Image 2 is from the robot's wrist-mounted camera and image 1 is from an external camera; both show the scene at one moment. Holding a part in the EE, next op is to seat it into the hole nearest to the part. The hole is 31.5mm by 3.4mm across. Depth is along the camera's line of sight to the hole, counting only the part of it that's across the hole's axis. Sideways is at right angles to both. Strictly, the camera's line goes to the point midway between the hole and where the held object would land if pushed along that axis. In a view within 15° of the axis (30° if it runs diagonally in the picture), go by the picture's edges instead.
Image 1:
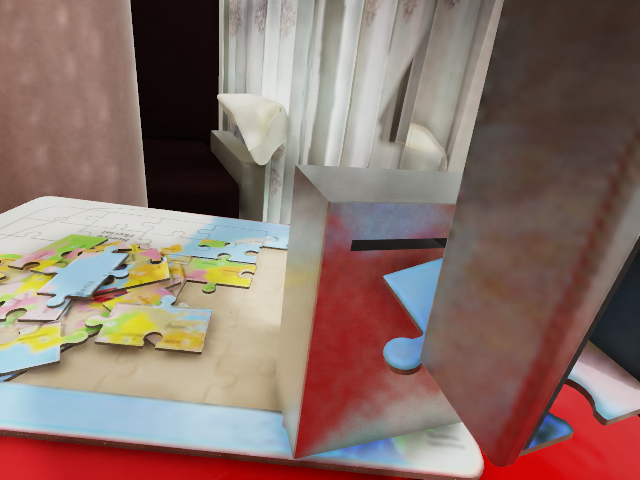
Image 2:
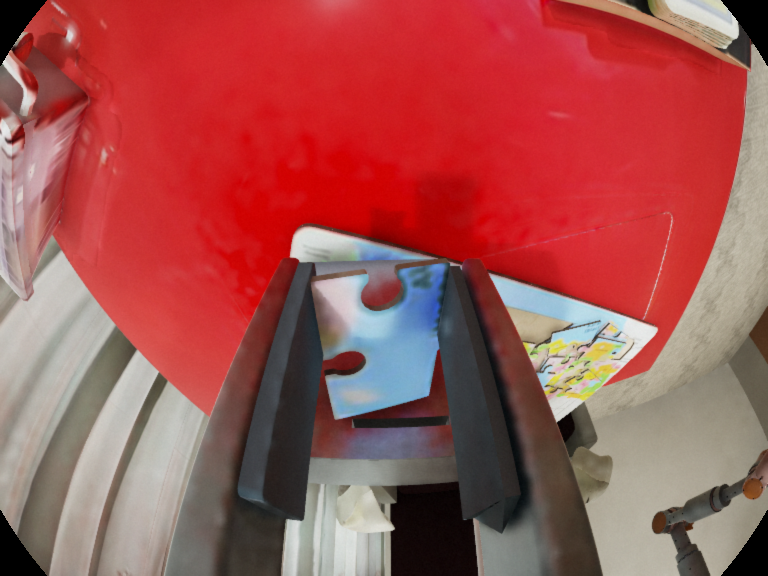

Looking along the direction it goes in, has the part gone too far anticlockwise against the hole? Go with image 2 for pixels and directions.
Yes
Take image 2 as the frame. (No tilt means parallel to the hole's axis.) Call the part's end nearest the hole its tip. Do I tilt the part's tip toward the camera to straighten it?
No.
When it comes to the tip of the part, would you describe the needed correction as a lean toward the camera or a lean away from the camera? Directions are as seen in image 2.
Away
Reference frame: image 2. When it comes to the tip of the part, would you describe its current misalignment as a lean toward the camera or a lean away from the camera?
Toward
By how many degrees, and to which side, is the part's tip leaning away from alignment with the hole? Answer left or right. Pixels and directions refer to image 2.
3 degrees, left
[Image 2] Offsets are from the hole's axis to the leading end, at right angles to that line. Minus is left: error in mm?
-6.1 mm
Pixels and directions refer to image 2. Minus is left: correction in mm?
6.1 mm
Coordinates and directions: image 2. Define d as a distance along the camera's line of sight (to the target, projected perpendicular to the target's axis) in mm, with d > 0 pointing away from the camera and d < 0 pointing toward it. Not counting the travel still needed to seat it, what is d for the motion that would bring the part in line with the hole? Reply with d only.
-2.0
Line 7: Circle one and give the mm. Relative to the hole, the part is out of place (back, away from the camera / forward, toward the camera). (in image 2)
Back, away from the camera, 2.0 mm
